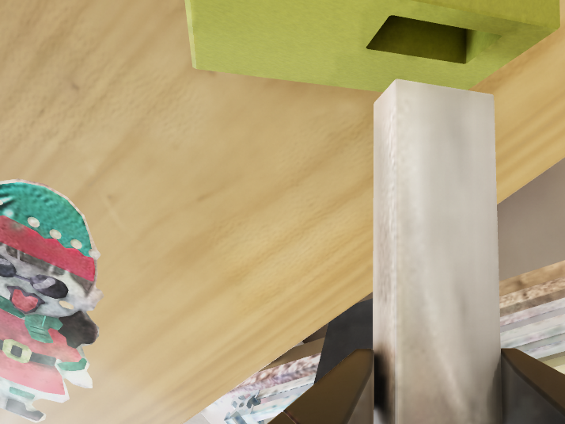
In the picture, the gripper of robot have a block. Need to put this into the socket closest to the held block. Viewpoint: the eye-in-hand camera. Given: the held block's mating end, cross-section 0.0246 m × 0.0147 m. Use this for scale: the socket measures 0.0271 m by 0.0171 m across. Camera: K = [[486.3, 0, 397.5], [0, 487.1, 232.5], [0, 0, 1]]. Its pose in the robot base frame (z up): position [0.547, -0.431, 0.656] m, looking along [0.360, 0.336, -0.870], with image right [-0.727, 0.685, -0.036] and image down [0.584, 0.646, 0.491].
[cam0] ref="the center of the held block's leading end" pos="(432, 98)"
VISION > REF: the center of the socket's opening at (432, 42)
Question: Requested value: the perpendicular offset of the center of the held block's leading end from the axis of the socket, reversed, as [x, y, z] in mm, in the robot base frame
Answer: [-0.9, -1.1, 2.2]

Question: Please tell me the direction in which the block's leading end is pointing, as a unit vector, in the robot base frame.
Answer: [-0.54, -0.60, -0.59]

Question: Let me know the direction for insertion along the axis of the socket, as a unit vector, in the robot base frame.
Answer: [-0.56, -0.63, -0.54]

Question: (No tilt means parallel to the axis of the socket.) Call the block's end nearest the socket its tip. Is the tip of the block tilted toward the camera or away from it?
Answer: away

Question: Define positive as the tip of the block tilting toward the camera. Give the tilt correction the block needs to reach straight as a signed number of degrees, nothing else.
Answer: 4

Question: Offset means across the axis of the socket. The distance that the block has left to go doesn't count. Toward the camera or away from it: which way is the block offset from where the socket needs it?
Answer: Away

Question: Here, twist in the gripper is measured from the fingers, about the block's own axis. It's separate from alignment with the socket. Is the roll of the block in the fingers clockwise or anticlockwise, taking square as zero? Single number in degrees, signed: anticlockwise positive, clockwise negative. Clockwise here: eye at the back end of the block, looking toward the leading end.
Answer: -20
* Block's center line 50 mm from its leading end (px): (435, 314)
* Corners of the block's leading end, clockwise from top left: (394, 77), (494, 93), (464, 115), (373, 102)
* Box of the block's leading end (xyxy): [373, 77, 494, 115]
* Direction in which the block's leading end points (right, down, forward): [0.00, -0.99, 0.12]
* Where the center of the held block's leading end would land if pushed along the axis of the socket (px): (432, 47)
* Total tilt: 4°
